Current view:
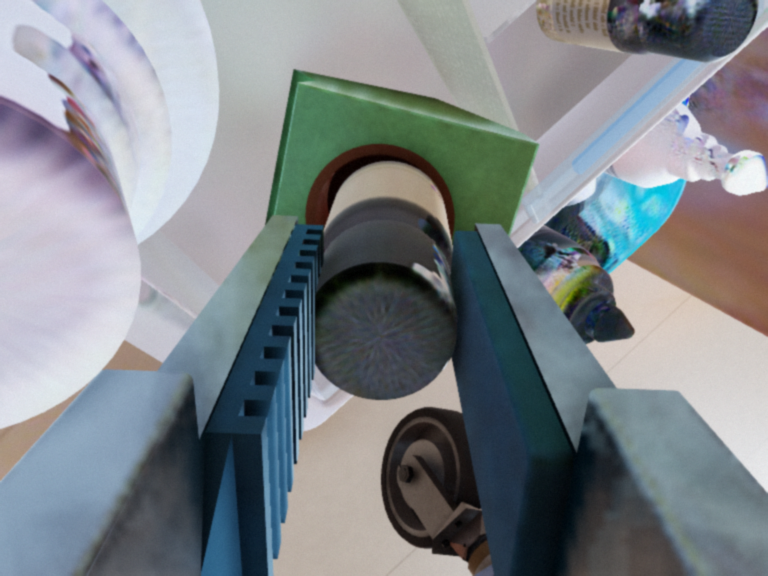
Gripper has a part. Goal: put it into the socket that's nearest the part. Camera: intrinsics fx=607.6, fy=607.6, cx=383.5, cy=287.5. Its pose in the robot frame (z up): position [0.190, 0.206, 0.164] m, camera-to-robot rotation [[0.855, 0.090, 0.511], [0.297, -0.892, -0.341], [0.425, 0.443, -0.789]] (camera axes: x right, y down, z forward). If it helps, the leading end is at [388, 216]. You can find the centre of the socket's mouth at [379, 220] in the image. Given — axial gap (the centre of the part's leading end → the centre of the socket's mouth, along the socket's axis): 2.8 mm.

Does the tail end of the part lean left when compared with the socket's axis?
no
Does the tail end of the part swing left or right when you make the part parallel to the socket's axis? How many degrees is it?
left, 2°
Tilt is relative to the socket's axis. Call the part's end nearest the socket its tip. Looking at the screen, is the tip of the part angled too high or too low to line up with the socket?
Too high
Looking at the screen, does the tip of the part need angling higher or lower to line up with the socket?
Lower
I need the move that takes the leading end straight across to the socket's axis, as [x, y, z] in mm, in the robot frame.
[-1.4, -2.2, -0.8]
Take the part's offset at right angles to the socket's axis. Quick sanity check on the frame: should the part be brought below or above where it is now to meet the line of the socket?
Below
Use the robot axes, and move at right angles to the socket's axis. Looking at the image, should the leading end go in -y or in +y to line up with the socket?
-y
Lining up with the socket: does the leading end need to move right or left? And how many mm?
left, 2.2 mm
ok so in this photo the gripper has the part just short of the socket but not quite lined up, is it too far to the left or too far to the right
too far to the right
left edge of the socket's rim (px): [315, 219]
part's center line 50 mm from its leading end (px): [381, 311]
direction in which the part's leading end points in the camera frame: [0.03, -0.38, 0.93]
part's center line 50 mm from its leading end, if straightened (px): [369, 298]
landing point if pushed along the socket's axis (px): [389, 213]
